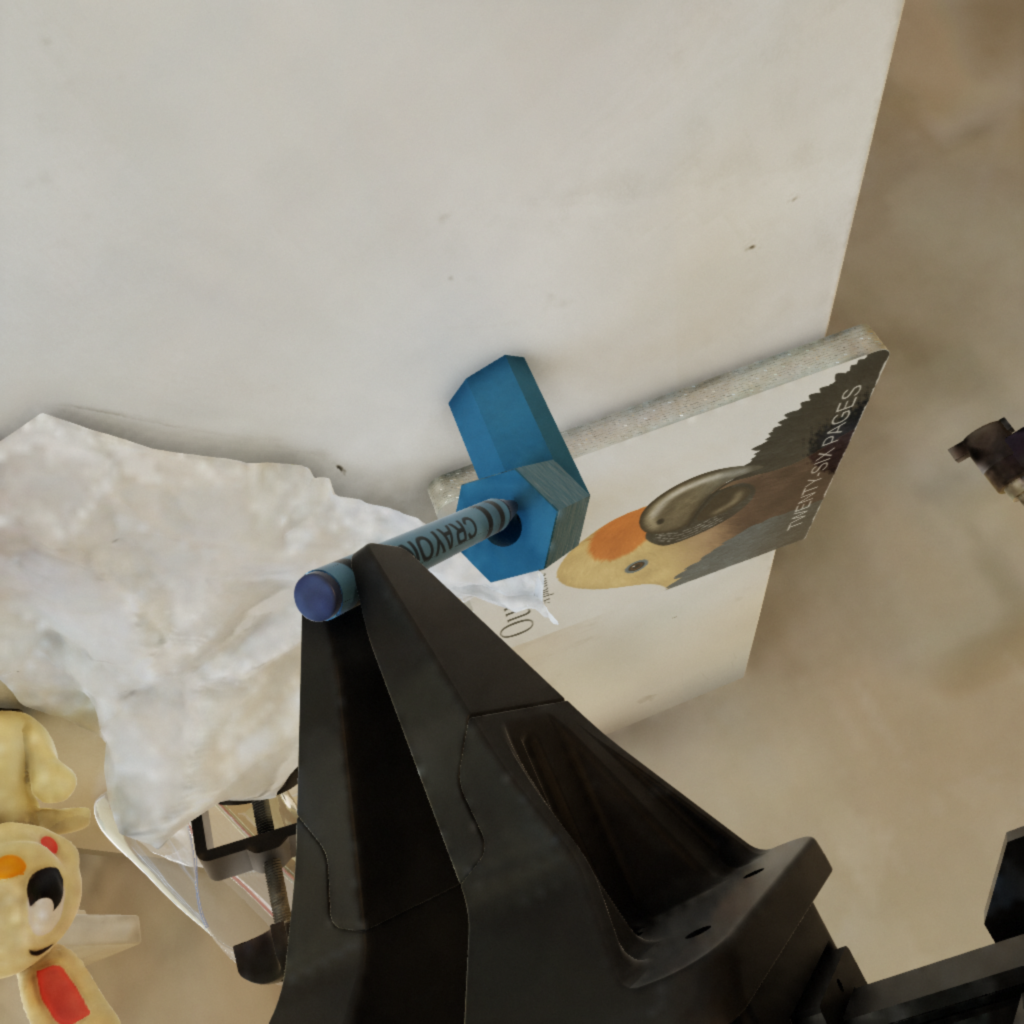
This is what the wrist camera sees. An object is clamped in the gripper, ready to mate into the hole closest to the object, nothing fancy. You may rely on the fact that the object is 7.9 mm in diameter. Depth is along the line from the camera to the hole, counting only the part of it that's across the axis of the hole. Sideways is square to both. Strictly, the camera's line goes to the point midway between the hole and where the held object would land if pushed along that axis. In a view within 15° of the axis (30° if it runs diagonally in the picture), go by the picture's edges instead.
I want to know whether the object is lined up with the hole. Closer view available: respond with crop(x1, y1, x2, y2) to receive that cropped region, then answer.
crop(450, 410, 590, 550)
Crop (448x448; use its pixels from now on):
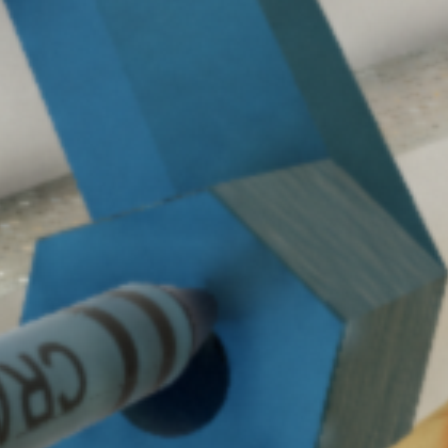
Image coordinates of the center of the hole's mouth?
[167, 372]
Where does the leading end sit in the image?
[199, 310]
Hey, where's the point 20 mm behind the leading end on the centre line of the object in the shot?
[100, 355]
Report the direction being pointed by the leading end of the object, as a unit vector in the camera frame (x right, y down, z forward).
[0.34, -0.16, 0.93]
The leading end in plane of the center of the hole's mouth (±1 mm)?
Yes
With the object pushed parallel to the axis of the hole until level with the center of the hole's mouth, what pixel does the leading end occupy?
[202, 308]
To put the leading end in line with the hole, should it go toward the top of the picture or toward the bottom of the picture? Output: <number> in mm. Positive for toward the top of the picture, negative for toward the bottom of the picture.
-3.5
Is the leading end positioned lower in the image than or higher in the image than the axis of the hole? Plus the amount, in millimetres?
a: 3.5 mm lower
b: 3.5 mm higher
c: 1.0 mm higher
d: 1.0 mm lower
b
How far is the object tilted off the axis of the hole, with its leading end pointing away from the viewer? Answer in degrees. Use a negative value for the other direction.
-3.3
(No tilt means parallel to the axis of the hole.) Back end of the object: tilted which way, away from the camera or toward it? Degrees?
Away from the camera, 3.3°
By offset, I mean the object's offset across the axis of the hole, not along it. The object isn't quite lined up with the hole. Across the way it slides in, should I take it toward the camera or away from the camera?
away
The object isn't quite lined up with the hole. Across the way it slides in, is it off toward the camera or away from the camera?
toward
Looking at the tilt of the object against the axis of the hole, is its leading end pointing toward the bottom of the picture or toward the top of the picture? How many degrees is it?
1.5 deg up
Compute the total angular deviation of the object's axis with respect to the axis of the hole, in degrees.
3.6
